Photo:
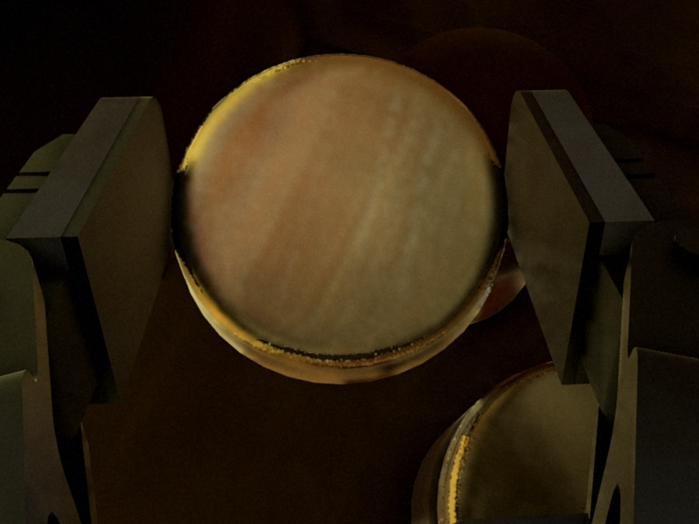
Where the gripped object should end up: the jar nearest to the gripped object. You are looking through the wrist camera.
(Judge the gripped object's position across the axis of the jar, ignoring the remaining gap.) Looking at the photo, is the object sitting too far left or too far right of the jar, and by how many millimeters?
Too far left, 21 mm
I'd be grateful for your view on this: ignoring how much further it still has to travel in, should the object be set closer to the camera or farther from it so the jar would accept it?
farther
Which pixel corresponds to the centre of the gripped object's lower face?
x=342, y=221
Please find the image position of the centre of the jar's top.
x=485, y=118
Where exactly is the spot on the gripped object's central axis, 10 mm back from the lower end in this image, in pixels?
x=341, y=197
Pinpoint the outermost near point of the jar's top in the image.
x=467, y=219
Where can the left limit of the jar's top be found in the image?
x=377, y=96
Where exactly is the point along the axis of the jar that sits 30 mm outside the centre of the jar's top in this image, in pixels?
x=516, y=27
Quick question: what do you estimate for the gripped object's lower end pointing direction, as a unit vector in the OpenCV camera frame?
[-0.05, 0.34, 0.94]
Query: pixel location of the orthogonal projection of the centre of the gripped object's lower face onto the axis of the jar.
x=503, y=67
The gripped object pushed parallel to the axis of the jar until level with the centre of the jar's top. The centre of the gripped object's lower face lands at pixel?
x=343, y=258
